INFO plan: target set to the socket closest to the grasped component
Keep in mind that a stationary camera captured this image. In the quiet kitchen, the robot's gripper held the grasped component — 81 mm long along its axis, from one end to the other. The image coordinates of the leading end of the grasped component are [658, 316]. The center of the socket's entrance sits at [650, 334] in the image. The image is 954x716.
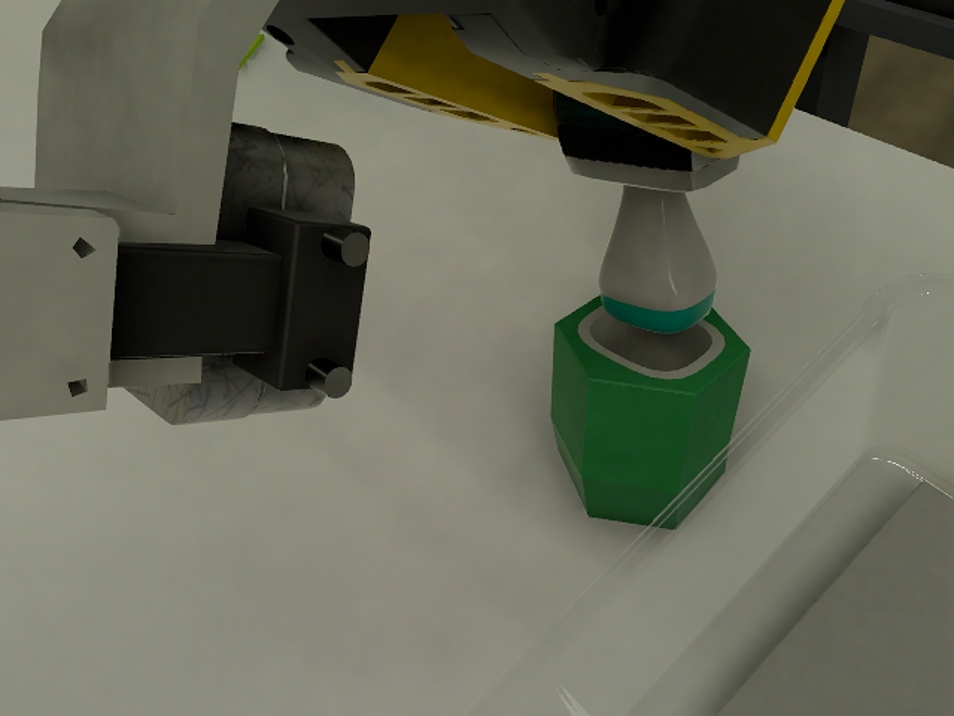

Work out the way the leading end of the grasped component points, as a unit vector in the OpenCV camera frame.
[0.15, 0.85, 0.50]
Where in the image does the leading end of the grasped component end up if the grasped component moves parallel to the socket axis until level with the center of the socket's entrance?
[657, 323]
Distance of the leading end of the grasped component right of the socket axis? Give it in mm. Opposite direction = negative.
1.3
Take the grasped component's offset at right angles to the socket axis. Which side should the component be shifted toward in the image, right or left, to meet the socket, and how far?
Left, 1.3 mm
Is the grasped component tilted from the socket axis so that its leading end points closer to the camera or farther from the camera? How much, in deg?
closer, 4.8°
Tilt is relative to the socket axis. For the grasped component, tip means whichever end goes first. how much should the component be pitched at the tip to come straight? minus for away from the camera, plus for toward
-4.8°
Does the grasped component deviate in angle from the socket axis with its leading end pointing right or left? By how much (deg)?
right, 8.8°
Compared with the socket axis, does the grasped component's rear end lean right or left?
left
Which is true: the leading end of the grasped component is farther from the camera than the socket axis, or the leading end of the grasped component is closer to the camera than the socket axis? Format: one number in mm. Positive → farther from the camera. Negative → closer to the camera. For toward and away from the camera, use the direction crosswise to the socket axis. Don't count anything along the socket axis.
5.2
